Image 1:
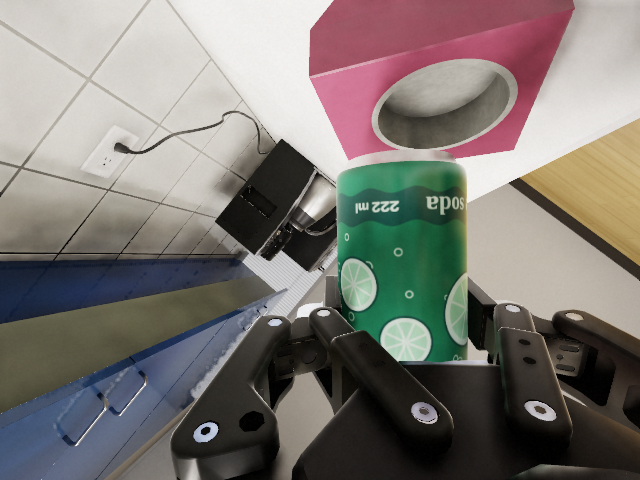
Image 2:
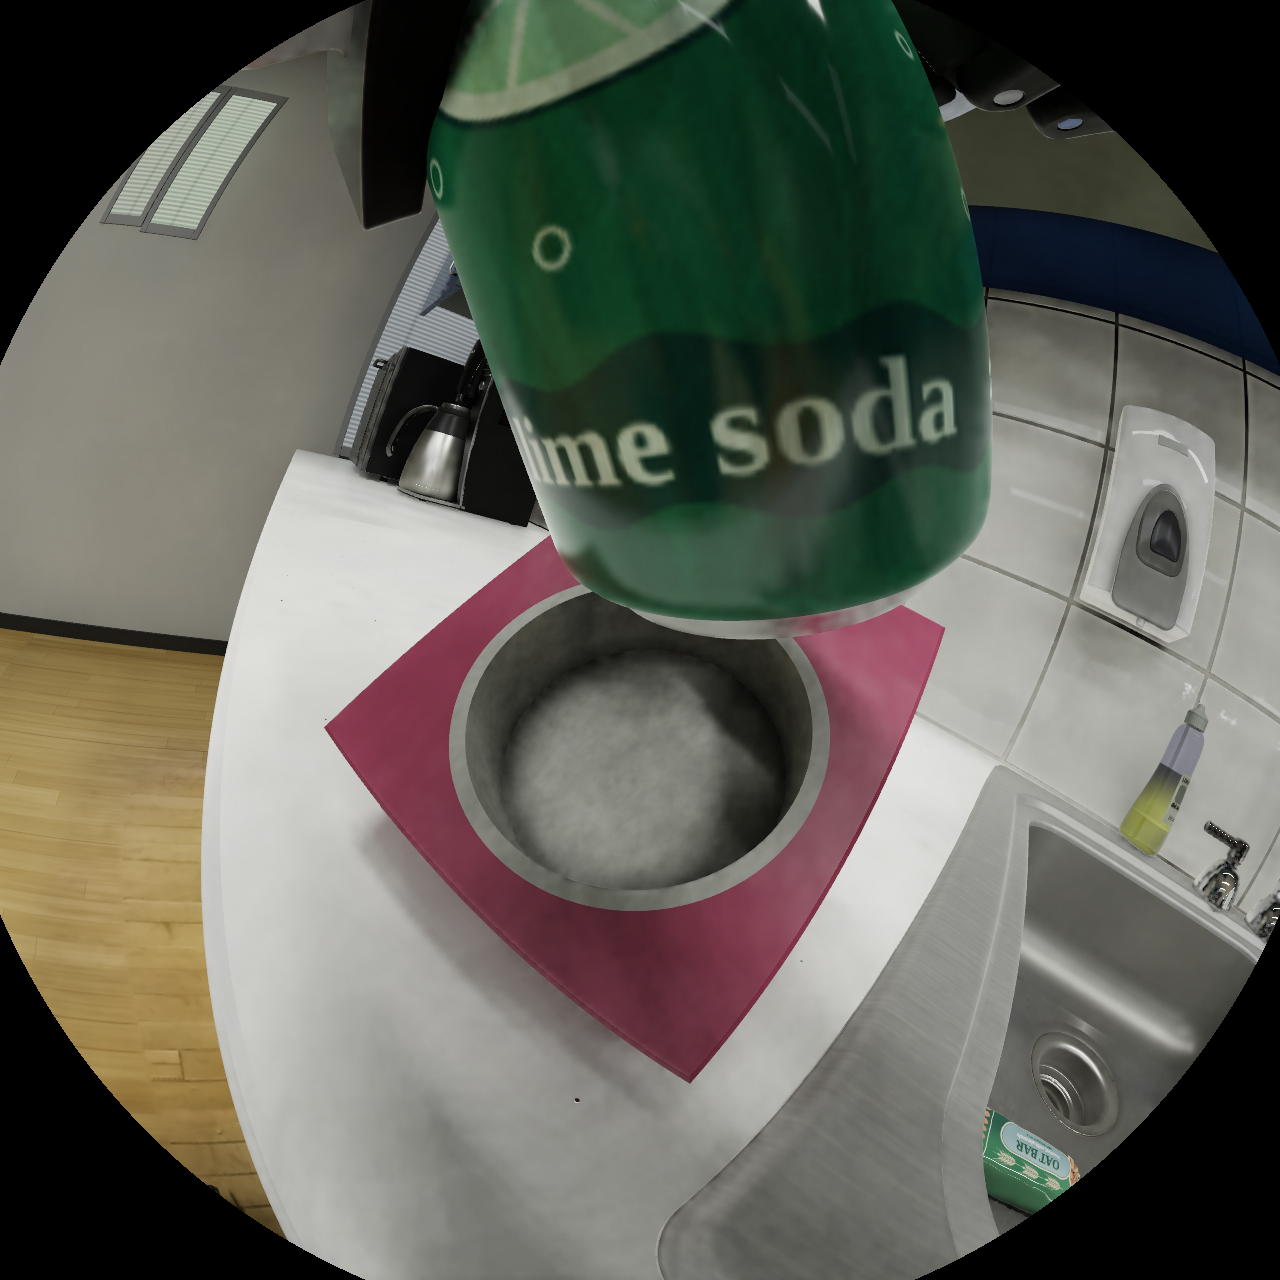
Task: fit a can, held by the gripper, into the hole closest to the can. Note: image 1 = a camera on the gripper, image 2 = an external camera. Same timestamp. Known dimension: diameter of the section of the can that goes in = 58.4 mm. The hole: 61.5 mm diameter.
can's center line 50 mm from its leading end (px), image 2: [695, 175]
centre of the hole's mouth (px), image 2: [635, 710]
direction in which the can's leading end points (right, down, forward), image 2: [0.26, 0.78, 0.57]
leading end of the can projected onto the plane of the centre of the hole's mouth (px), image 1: [394, 109]
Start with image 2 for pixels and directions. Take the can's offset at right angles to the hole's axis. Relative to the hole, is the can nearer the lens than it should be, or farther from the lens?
Farther
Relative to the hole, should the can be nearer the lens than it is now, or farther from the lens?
Nearer
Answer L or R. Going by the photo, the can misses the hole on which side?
R
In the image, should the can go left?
Yes
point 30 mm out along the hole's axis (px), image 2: [619, 585]
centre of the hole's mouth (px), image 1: [439, 114]
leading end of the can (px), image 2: [775, 537]
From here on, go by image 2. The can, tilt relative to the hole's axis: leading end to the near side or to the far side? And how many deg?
near side, 13 degrees
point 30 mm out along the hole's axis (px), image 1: [445, 167]
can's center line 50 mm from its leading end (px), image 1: [399, 267]
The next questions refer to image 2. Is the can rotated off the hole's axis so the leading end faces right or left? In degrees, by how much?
right, 13 degrees
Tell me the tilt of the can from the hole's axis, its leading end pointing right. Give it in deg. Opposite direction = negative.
13
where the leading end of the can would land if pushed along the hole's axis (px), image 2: [751, 659]
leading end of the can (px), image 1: [398, 161]
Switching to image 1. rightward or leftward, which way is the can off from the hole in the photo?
leftward
